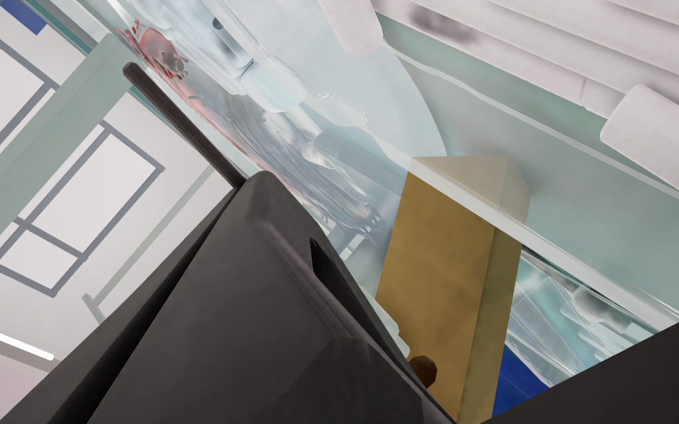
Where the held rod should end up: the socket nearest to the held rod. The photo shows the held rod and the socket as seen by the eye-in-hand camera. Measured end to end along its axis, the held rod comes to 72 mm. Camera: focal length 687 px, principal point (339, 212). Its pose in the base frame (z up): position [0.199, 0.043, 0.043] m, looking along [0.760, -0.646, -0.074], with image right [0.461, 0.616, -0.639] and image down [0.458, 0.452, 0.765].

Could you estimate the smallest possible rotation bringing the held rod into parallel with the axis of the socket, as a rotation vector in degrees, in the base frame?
[0, 5, -15]

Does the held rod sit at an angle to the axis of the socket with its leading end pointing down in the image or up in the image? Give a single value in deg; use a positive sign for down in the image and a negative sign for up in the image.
14

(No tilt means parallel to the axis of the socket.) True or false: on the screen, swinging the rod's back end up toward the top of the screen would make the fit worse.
True

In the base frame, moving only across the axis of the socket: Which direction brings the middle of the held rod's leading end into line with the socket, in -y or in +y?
+y

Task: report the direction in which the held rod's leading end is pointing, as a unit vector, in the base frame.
[0.96, 0.25, 0.09]

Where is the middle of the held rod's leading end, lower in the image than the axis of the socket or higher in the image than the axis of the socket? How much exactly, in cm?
0.17 cm higher

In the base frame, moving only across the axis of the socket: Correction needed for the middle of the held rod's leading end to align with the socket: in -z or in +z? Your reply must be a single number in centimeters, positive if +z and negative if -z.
0.08

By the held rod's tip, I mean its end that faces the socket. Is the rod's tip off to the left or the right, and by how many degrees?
The right, 6°

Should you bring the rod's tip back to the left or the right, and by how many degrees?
The left, 6°
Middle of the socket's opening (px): (420, 372)
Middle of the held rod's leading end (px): (403, 354)
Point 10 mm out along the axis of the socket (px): (399, 357)
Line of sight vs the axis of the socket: 27 degrees
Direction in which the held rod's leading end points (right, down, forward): [0.54, 0.63, 0.56]
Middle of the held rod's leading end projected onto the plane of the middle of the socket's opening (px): (417, 364)
